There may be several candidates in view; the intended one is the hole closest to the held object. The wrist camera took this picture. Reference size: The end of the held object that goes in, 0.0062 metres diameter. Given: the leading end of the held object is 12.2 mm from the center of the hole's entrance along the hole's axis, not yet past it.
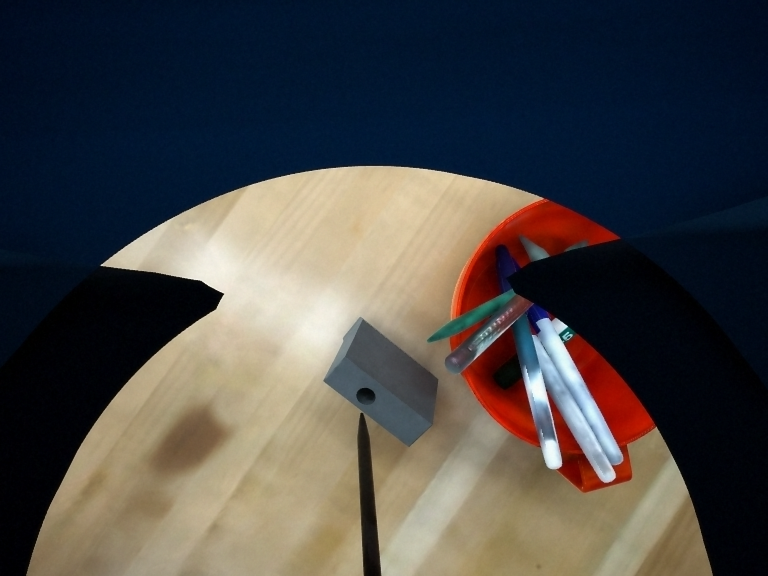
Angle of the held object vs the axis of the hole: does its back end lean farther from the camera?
No
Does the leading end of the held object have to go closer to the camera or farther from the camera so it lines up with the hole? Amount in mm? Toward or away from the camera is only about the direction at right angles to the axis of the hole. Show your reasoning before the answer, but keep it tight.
Leading end at [361, 413], hole at [365, 396]
Gap along the axis ≈ 12.2 mm
Pushed straight in, it lands at [366, 401]
Its miss has a component of 4.3 px farther from the camera
Scale that way ≈ 1.59 px/mm
Offset = 4.3 / 1.59 = 2.7 mm
Answer: Closer, 2.7 mm
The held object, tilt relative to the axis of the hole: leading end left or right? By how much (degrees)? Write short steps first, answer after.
Leading end at [361, 413]
50 mm back along its center line: [366, 479]
If it were straight, that would be at [339, 479]
The difference has a component of 25.5 px right
At about 2.34 px/mm, that's 25.5 / 2.34 = 10.9 mm
Its back end leans asin(10.9 / 50) = 13° that way, so its leading end points left
Answer: Left, 13°
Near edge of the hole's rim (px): [368, 388]
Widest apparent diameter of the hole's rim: 20 px
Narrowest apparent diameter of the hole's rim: 17 px
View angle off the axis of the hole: 34°
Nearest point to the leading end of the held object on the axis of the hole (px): [361, 409]
